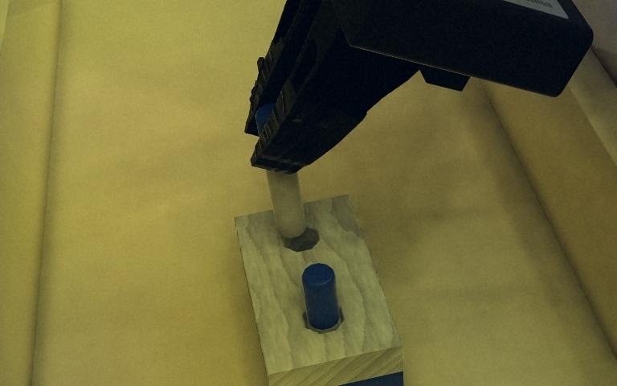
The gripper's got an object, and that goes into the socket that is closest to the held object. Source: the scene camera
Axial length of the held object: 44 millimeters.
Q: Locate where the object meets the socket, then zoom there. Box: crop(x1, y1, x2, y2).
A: crop(220, 160, 330, 270)
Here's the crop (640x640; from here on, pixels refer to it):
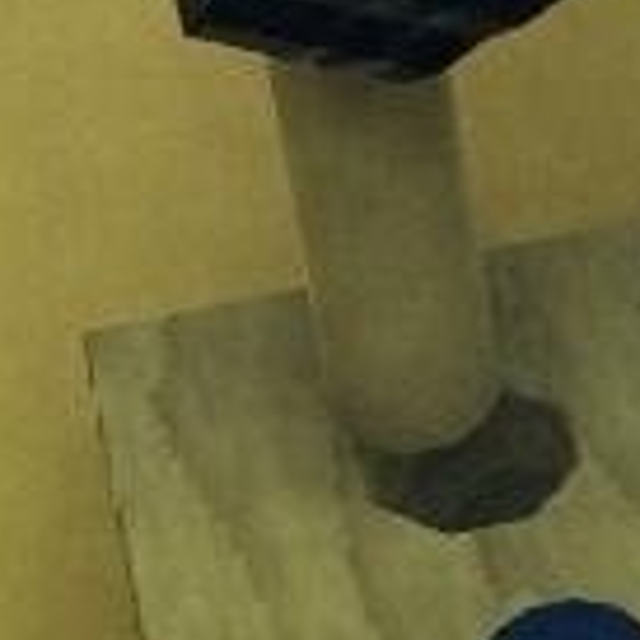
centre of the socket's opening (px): (469, 451)
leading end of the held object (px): (415, 395)
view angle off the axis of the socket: 46.1 deg
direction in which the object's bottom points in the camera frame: [0.11, 0.73, 0.67]
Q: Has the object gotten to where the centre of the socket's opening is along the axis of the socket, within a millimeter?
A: yes
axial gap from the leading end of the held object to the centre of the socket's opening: 0 mm
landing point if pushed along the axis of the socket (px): (415, 399)
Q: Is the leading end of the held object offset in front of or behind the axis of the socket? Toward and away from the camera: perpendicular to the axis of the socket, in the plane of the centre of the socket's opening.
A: behind
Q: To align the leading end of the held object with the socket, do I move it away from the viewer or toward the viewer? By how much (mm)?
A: 4 mm toward
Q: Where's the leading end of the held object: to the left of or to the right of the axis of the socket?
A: left
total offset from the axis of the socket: 5 mm
